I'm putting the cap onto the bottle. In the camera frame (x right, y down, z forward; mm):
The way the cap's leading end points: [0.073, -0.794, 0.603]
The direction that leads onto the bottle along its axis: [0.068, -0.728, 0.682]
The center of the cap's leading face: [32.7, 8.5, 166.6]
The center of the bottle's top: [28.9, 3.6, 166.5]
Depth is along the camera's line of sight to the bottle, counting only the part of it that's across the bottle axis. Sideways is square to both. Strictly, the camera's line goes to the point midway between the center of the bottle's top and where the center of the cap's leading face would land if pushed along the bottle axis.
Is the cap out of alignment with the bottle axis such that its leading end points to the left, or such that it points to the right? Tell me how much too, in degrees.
1° right
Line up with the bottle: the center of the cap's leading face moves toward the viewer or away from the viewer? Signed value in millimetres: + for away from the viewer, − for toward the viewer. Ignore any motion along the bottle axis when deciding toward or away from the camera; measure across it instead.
-4.1
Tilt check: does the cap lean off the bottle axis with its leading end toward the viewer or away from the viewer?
Toward
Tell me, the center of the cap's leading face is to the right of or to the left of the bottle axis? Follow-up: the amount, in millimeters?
3.3 mm right
